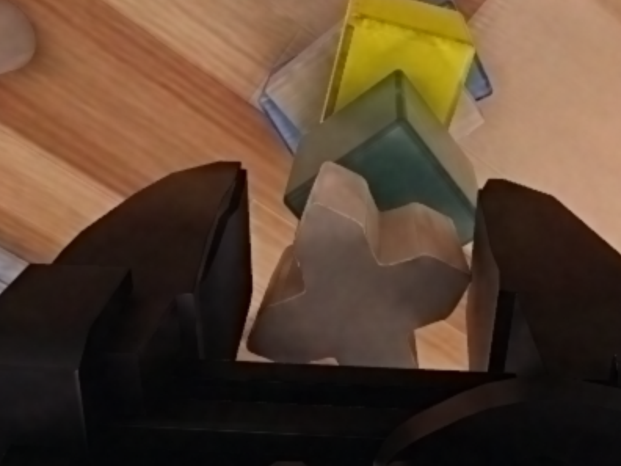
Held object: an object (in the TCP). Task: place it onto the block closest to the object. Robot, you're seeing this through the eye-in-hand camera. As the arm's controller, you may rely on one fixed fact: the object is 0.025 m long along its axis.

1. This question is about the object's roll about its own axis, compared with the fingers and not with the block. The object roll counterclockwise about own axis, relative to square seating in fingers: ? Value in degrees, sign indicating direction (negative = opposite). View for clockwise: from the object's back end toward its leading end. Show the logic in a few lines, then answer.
Across its leading end, its midline runs from [296, 221] to [424, 278]
Square in the fingers, that would run from [290, 247] to [431, 253]
So it's rolled about 23° clockwise
Answer: -23
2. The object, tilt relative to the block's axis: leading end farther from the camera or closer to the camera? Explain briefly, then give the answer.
If it were straight, the object would be seen about 33° from end-on
It's seen about 20° from end-on
Its back end leans 33 - 20 = 13° closer to the camera, so its leading end points farther from the camera
Answer: farther
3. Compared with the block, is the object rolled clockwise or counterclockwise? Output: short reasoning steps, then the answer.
Across its leading end, its midline runs from [296, 221] to [424, 278]
Matched to the block, that would run from [317, 196] to [402, 302]
So it's rolled about 28° counterclockwise
Answer: counterclockwise
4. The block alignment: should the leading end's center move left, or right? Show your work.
Leading end at [360, 250], block at [386, 218]
Gap along the axis ≈ 13.1 mm
Pushed straight on, it lands at [362, 212]
Its miss has a component of 24.2 px left
Scale that way ≈ 5.24 px/mm
Offset = 24.2 / 5.24 = 4.6 mm
Answer: right
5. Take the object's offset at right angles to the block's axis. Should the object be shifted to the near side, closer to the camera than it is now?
No
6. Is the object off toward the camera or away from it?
toward
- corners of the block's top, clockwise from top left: [278, 203], [403, 117], [492, 232], [371, 303]
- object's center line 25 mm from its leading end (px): [357, 313]
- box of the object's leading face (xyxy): [268, 158, 456, 336]
